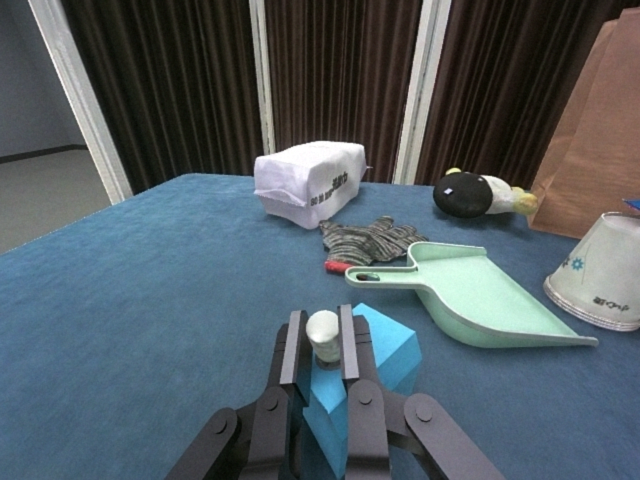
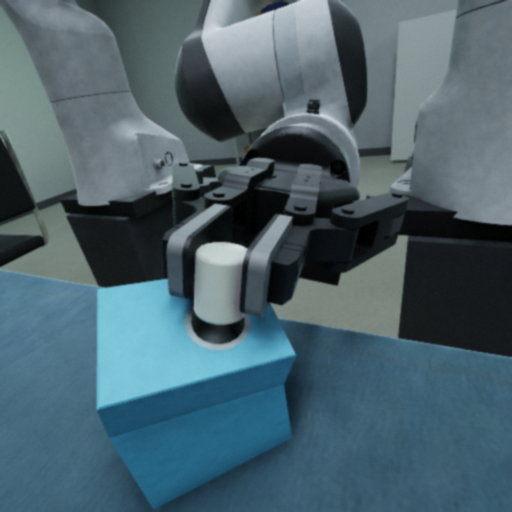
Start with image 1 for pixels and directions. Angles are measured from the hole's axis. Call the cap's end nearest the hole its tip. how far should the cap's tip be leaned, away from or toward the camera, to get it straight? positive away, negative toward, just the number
-19°

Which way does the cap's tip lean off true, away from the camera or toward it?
Away
